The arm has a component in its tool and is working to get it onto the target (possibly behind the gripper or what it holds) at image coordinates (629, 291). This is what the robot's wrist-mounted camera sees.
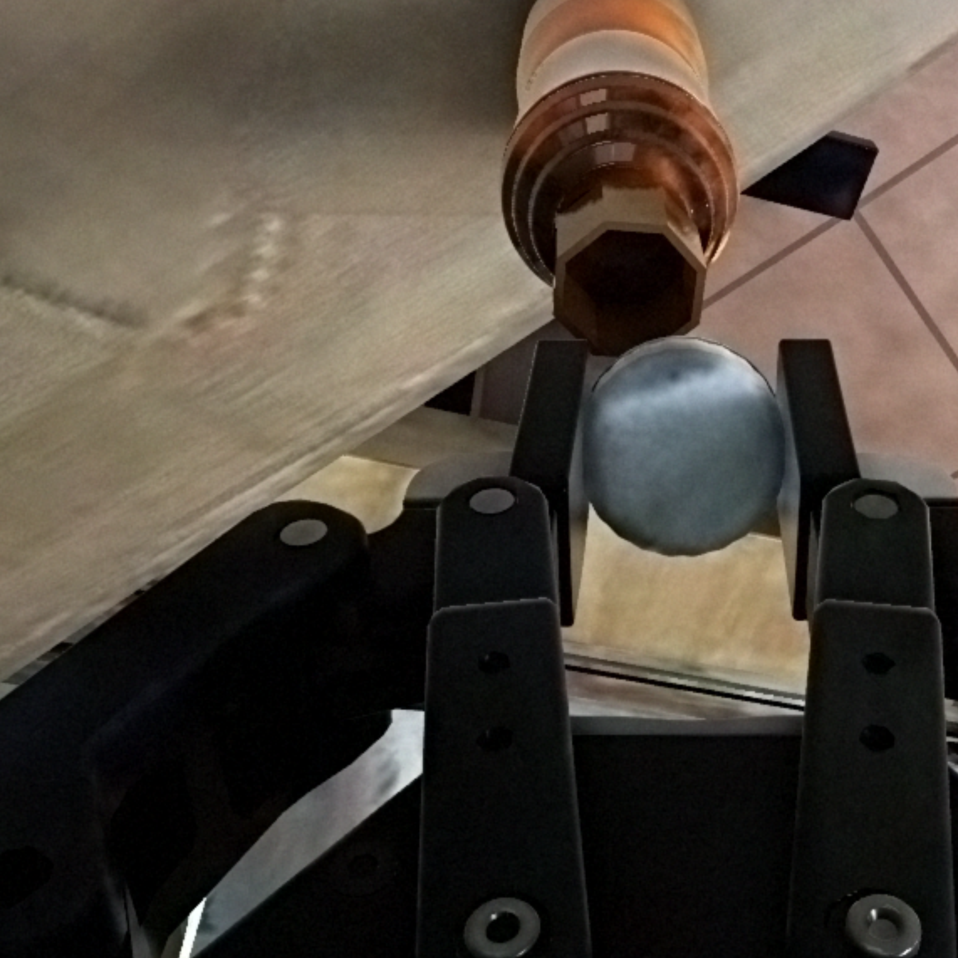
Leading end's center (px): (681, 437)
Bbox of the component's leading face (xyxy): [580, 336, 782, 537]
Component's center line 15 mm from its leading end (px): (683, 450)
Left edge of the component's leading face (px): (580, 450)
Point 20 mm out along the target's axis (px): (635, 353)
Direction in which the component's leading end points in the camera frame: [-0.04, -0.07, 1.00]
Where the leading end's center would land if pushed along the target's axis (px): (672, 374)

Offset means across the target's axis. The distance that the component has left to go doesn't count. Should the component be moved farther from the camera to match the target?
No

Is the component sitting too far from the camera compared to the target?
Yes

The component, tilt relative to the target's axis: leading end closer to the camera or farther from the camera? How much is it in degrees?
26° farther

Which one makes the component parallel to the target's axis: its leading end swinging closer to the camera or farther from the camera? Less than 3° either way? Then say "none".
Closer

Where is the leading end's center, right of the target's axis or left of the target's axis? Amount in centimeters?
0.50 cm right

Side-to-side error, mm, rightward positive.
5.0 mm
